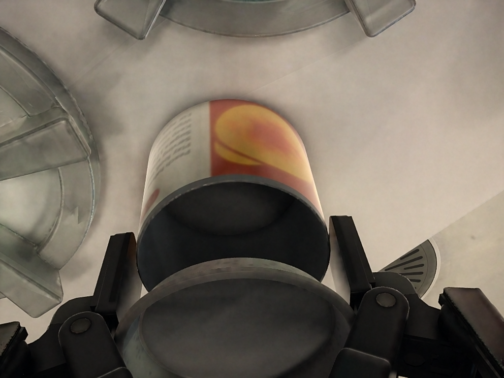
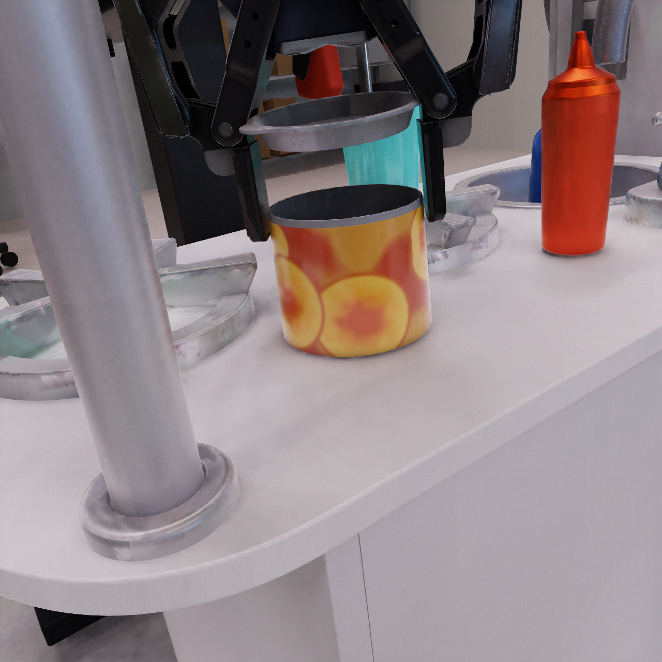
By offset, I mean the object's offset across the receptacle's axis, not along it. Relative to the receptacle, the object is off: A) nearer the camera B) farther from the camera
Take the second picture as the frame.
A

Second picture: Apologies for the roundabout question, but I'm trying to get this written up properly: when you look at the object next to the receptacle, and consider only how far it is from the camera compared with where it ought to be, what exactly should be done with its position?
Move it farther from the camera

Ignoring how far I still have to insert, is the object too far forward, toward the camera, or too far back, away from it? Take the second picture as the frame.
It's too far forward.

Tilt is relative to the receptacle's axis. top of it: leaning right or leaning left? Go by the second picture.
left

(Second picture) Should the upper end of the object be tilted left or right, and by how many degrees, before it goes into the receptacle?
Right, 2 degrees

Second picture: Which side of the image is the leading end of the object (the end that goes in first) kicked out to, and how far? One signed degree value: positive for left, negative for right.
-2°

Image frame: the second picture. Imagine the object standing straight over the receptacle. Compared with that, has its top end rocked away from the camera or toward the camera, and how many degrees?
Toward the camera, 5 degrees.

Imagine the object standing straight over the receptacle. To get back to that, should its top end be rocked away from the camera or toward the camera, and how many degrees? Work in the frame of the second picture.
Away from the camera, 5 degrees.
